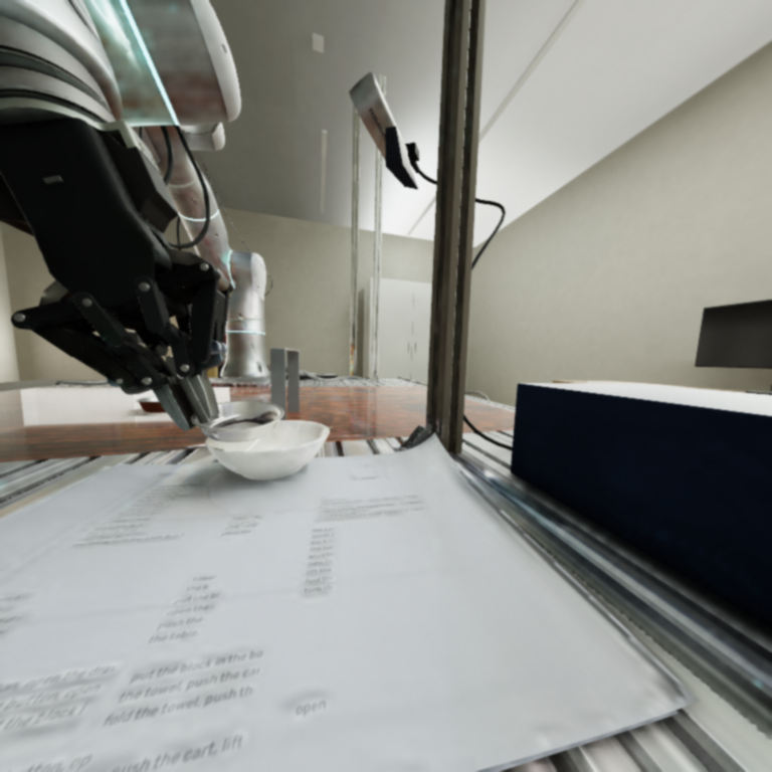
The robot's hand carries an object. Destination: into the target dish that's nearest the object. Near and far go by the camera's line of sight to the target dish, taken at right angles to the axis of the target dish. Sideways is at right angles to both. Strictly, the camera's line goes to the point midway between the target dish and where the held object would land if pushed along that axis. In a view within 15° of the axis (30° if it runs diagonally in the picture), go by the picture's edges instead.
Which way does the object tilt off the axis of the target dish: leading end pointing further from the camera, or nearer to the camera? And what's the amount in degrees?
Further, 10°
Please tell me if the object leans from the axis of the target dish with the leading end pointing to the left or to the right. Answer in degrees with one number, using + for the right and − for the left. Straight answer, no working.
-1
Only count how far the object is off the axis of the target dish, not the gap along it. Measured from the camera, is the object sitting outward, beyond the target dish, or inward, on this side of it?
Inward
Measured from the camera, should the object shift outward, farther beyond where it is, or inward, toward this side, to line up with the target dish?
Outward
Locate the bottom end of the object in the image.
(241, 430)
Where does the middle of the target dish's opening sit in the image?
(272, 433)
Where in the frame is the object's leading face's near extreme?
(240, 444)
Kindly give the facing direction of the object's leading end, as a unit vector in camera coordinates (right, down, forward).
[-0.12, 0.96, 0.25]
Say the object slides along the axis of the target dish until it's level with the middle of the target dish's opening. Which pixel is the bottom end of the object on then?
(241, 439)
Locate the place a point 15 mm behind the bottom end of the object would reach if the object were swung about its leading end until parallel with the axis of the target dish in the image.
(241, 412)
